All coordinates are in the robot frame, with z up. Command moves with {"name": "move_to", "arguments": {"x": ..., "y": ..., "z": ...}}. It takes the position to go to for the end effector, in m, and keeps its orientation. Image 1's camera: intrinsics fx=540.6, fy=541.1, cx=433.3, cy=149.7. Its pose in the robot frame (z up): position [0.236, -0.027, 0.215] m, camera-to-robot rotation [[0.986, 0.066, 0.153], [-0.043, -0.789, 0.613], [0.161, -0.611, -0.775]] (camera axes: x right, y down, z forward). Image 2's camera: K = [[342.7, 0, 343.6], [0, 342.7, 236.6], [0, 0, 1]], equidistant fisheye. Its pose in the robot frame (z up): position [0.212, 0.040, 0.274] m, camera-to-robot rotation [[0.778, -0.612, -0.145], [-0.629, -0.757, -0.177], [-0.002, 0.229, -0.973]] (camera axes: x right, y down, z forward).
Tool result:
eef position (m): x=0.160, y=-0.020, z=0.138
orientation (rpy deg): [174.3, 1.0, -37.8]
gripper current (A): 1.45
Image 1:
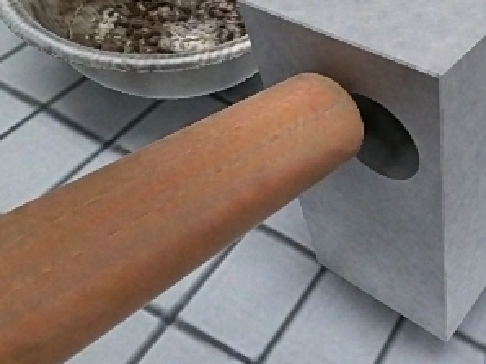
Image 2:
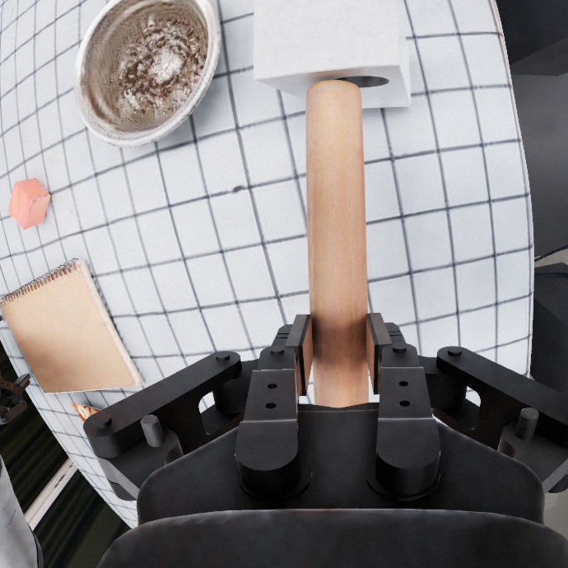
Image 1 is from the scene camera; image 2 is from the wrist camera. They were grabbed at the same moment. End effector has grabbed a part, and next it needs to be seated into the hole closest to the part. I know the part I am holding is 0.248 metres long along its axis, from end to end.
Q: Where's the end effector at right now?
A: x=0.160, y=-0.020, z=0.138
